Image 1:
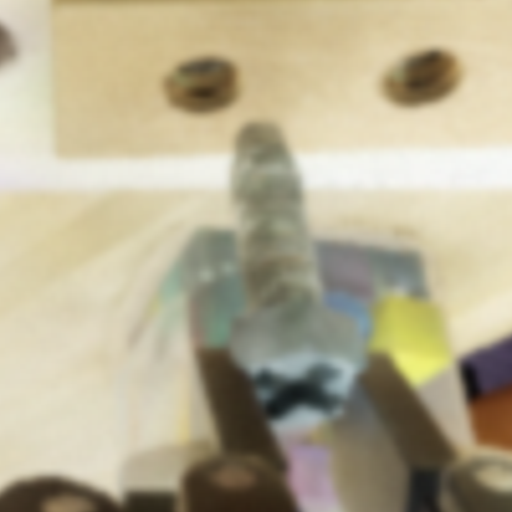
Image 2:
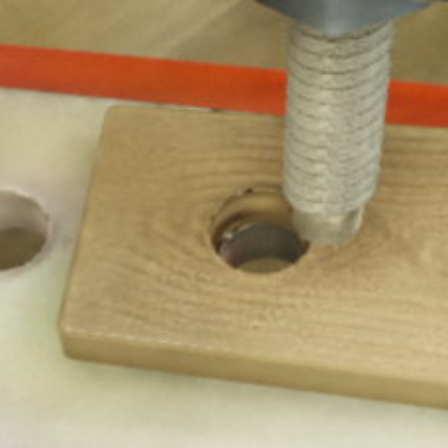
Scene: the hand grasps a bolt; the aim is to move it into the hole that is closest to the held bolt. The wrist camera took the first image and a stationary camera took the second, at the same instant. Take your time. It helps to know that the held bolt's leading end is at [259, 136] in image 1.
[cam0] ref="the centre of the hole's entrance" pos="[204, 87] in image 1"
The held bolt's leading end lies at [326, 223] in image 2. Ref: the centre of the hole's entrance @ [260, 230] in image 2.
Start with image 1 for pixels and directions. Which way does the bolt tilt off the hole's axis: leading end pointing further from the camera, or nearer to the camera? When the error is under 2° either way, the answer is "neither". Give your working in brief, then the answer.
If it were straight, the bolt would be seen about 53° from end-on
It's seen about 45° from end-on
Its tail end leans 53 - 45 = 8° nearer to the camera, so its leading end points further from the camera
Final answer: further

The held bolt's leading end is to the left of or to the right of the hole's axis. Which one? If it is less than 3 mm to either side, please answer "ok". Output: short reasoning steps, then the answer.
Leading end at [259, 136], hole at [204, 87]
Gap along the axis ≈ 8.3 mm
Pushed straight in, it lands at [253, 97]
Its miss has a component of 47.4 px to the right
Scale that way ≈ 6.03 px/mm
Offset = 47.4 / 6.03 = 7.9 mm
Final answer: right

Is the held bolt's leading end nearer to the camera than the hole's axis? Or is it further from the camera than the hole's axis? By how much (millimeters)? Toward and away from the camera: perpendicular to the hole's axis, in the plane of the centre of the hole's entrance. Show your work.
Image 1: leading end at [259, 136], hole at [204, 87]
Image 2: leading end at [326, 223], hole at [260, 230]
Let g be the gap along the axis, d the offset away from image 1's camera, and s the offset to the right in image 1
s ≈ 7.9 mm
In image 1 it looks 9.3 mm out along the axis: 0.77 g + 0.64 d - 0.02 s = 9.3
In image 2 it looks 1.0 mm out along the axis: 0.53 g - 0.85 d + 0.07 s = 1.0
Solving: g = 8.4 mm, d = 4.7 mm
Final answer: further, 4.7 mm

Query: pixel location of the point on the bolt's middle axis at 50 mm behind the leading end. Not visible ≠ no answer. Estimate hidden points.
[295, 387]

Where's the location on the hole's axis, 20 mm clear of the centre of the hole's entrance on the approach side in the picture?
[215, 185]

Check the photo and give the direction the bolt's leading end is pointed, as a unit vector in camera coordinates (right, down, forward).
[0.01, -0.79, 0.61]

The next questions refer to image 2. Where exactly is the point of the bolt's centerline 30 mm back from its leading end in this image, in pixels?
[338, 53]

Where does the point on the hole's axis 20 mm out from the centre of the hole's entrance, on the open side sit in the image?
[263, 147]

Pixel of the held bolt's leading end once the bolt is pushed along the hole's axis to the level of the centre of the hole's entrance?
[322, 255]

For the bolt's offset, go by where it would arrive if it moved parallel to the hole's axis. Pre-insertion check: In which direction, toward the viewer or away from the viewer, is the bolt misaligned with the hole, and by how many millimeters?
Toward the viewer, 3.7 mm

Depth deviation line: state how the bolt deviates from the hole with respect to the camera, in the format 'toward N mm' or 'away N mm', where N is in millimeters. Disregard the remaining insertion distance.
toward 3.7 mm
